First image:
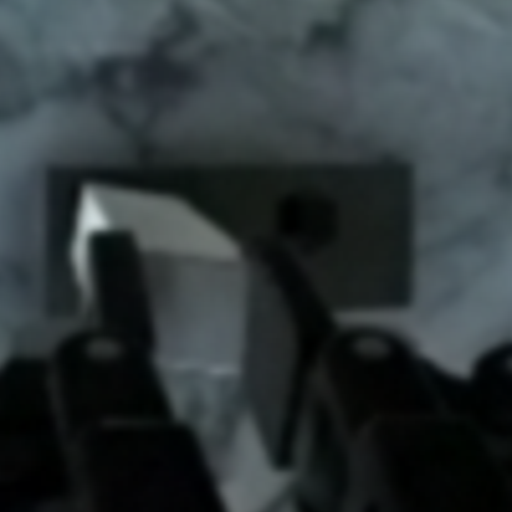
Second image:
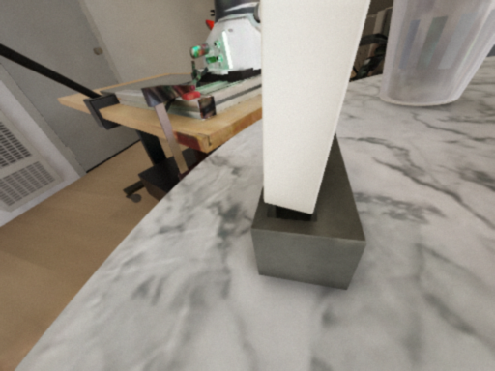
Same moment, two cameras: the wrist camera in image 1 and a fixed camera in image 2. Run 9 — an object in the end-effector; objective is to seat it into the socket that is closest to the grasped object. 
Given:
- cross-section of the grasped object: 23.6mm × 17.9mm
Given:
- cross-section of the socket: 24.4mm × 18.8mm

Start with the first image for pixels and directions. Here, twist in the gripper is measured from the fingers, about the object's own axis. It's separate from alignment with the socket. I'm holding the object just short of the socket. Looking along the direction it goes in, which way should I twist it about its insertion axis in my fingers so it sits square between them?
Counterclockwise
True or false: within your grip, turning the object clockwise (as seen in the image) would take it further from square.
True
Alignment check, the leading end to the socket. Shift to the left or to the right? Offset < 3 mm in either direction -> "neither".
neither
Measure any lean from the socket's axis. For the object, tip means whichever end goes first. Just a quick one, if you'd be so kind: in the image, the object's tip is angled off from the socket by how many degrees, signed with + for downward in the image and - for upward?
-5°
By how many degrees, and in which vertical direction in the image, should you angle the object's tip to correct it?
5° down
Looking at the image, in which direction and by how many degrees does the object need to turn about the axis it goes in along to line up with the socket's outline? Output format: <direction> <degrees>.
counterclockwise 9
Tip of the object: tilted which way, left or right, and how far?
6° to the right
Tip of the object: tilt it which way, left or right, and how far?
6° to the left
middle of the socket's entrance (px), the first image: [121, 224]
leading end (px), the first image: [126, 227]
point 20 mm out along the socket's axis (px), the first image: [138, 229]
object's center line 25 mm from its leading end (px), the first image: [137, 243]
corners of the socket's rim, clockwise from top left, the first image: [72, 186], [170, 185], [169, 261], [71, 263]
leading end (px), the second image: [293, 187]
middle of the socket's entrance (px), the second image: [292, 197]
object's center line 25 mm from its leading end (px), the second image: [301, 130]
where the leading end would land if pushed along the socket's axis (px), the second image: [293, 198]
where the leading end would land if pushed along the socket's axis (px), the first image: [121, 225]
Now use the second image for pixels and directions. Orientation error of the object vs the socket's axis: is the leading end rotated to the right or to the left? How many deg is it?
4° left
